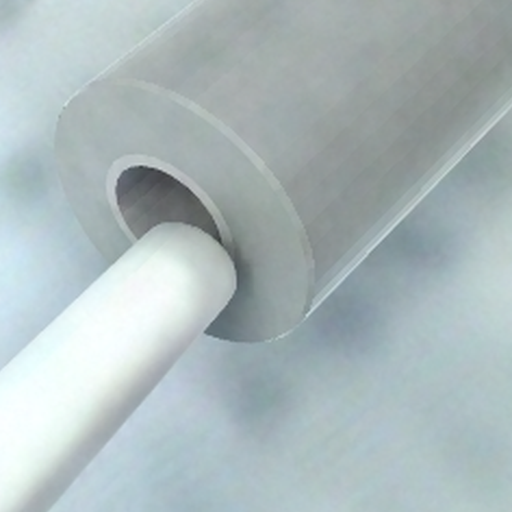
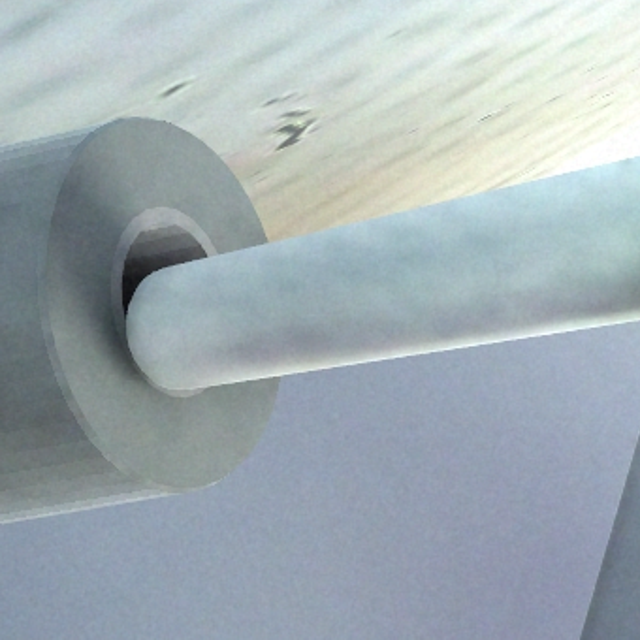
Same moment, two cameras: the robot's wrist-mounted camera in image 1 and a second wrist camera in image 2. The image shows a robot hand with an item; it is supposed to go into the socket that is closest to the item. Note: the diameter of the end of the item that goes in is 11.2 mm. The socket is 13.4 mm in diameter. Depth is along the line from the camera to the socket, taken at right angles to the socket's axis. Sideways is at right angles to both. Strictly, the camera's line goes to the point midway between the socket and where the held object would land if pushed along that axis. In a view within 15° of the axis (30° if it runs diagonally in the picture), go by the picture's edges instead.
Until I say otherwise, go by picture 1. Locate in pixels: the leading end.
x=198, y=255
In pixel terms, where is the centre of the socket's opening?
x=166, y=221
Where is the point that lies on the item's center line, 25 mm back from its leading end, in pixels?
x=26, y=437
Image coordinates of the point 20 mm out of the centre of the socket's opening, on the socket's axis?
x=26, y=345
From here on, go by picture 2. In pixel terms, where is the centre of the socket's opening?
x=173, y=301
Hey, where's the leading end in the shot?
x=159, y=331
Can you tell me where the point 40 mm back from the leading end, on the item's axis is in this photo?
x=585, y=251
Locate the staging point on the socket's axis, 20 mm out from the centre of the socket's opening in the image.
x=381, y=260
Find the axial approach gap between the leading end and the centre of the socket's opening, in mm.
1.4 mm
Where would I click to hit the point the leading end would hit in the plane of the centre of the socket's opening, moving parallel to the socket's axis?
x=145, y=334
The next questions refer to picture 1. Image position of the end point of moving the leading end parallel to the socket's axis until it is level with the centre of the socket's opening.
x=207, y=246
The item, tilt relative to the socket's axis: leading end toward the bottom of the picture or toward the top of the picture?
up
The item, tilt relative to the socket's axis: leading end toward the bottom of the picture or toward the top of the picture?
up
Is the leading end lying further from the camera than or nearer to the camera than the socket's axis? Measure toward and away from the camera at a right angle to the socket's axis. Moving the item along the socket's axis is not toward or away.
nearer
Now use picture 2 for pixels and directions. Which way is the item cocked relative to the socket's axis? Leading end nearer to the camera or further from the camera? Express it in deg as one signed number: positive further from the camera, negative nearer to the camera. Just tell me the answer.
3
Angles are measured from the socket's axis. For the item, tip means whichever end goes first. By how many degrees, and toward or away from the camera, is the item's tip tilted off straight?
3 degrees, away from the camera.
